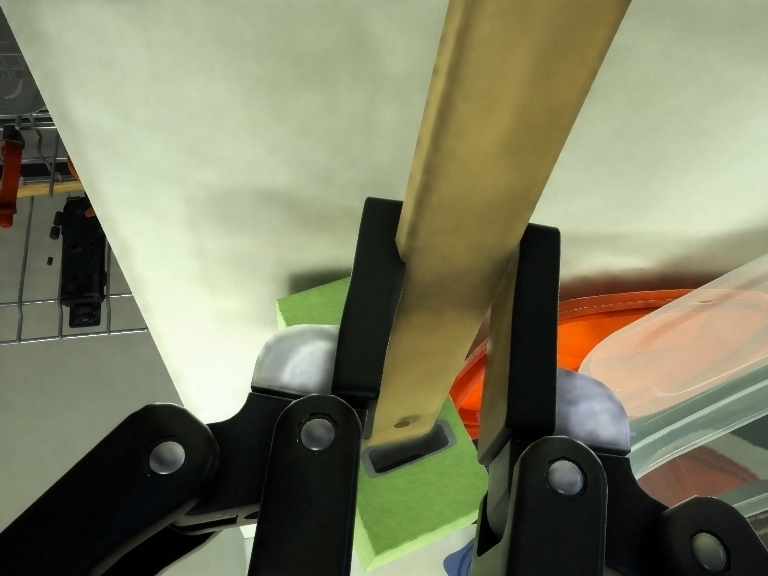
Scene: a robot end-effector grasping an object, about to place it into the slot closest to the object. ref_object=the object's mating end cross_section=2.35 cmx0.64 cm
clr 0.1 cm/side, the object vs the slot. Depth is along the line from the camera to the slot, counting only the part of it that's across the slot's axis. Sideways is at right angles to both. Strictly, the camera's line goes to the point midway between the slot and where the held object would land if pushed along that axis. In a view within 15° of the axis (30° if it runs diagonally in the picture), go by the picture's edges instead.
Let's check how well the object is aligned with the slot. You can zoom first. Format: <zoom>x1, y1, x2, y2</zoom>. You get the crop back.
<zoom>280, 280, 490, 490</zoom>
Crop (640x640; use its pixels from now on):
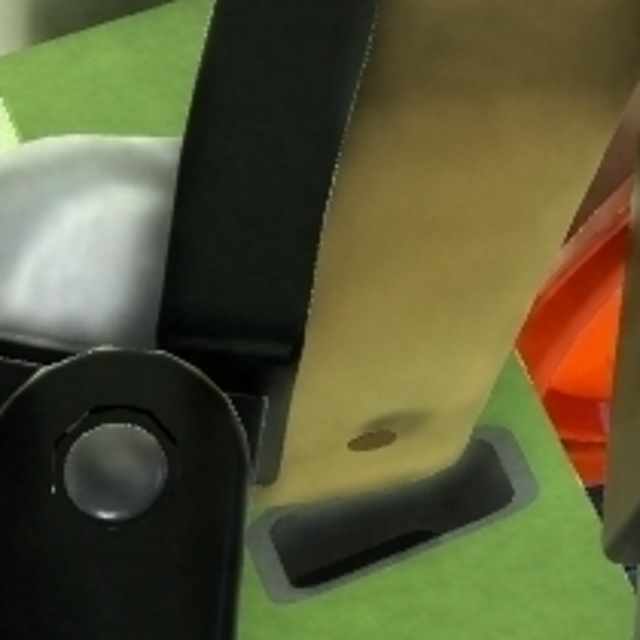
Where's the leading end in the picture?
(332, 466)
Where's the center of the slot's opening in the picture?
(392, 510)
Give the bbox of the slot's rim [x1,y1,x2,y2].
[262, 429, 520, 596]
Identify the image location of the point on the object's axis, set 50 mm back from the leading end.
(406, 253)
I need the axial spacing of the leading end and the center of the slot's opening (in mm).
12.9 mm
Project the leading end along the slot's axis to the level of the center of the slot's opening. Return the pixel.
(318, 503)
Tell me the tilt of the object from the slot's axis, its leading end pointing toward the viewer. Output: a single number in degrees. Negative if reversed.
1
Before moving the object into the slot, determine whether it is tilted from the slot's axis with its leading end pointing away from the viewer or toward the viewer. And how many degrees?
Toward, 1°
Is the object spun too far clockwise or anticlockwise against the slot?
clockwise
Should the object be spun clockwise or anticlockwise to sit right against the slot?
anticlockwise
